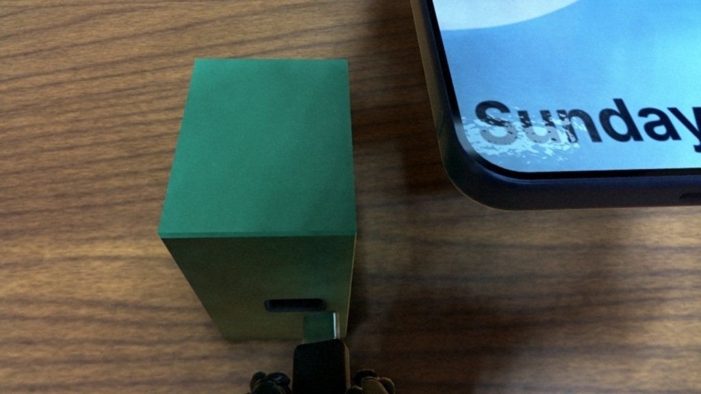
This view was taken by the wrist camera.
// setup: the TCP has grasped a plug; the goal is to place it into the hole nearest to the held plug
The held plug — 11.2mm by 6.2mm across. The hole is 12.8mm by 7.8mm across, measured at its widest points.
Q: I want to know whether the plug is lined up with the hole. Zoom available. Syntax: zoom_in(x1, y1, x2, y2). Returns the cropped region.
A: zoom_in(230, 184, 440, 394)
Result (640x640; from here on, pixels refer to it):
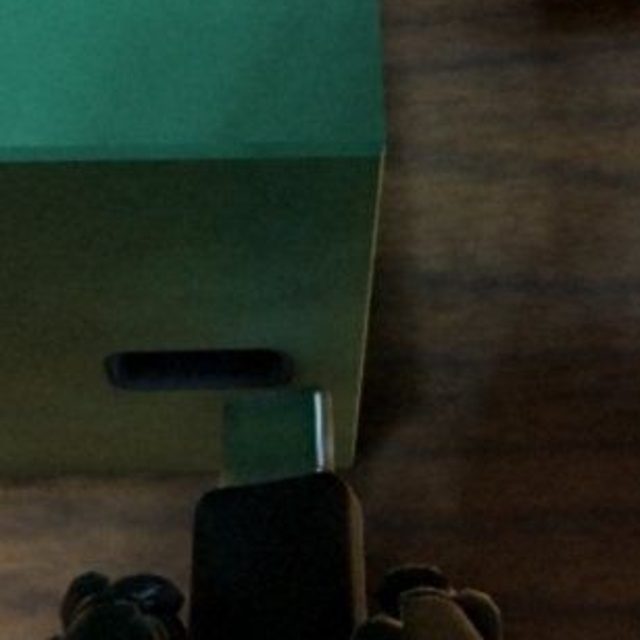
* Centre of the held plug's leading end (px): (276,394)
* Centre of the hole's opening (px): (199,370)
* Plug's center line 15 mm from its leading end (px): (277,597)
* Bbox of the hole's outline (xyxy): [108, 349, 285, 390]
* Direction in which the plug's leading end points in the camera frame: [-0.05, -0.72, 0.69]
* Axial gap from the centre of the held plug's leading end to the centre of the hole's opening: 2.5 mm
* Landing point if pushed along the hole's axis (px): (276,361)
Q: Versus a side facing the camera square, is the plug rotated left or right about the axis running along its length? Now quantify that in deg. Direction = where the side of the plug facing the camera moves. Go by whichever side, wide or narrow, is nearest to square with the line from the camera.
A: Left, 18°
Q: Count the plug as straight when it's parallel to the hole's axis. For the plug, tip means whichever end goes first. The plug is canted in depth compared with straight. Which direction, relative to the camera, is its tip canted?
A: Away from the camera
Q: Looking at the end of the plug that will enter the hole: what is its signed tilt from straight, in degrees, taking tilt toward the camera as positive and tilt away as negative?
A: -10°
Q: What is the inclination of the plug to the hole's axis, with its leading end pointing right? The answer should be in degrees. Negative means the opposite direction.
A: 0
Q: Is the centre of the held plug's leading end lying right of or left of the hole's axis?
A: Right
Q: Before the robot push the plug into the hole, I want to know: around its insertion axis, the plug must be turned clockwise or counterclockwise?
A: Clockwise
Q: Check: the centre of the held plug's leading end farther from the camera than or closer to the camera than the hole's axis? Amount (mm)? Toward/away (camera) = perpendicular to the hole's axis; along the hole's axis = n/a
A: Closer, 1.7 mm
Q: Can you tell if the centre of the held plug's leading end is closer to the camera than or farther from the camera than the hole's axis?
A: Closer
